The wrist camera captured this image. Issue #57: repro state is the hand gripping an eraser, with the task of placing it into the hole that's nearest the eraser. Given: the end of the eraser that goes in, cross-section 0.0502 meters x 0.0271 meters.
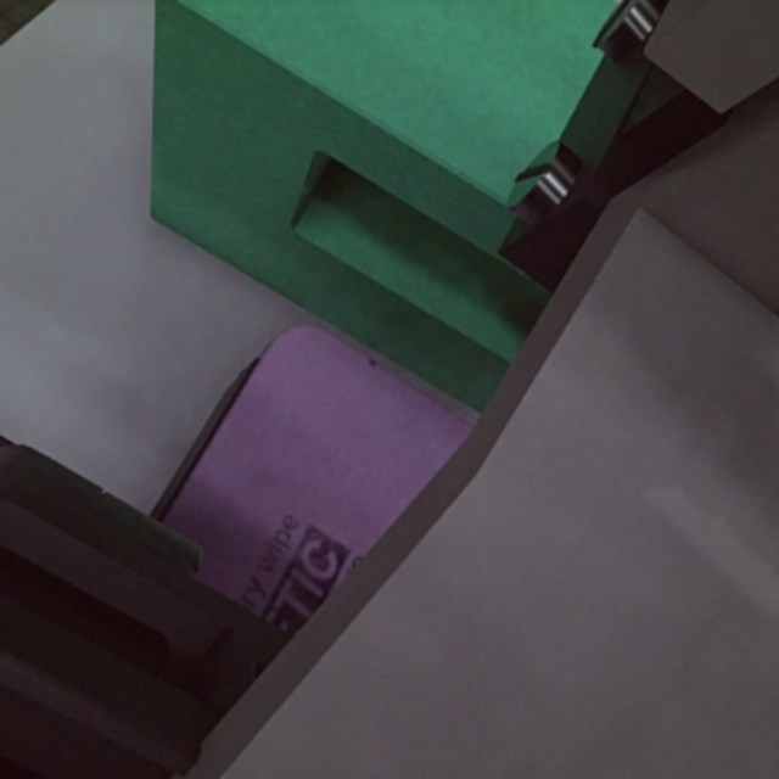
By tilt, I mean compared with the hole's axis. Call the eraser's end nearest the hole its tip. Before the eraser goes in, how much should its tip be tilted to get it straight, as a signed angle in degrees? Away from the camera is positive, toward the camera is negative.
-3.4°
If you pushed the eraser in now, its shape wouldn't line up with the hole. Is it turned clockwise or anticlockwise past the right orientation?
It's turned clockwise past it.
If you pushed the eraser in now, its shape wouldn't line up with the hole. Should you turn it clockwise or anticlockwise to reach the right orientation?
Turn it anticlockwise.
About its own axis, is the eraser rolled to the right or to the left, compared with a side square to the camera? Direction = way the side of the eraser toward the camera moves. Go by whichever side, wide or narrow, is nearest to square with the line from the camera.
right
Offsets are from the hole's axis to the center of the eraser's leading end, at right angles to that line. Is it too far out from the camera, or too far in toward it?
Too far out from the camera, 22.9 mm.
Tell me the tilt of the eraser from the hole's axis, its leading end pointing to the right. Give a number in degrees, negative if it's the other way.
-0.2
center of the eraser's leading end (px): [383, 392]
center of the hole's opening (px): [435, 273]
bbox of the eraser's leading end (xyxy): [276, 326, 485, 455]
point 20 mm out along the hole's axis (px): [383, 369]
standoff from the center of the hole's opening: 16.0 mm
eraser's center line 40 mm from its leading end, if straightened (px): [281, 581]
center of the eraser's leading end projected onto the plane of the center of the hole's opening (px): [420, 324]
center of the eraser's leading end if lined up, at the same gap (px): [394, 349]
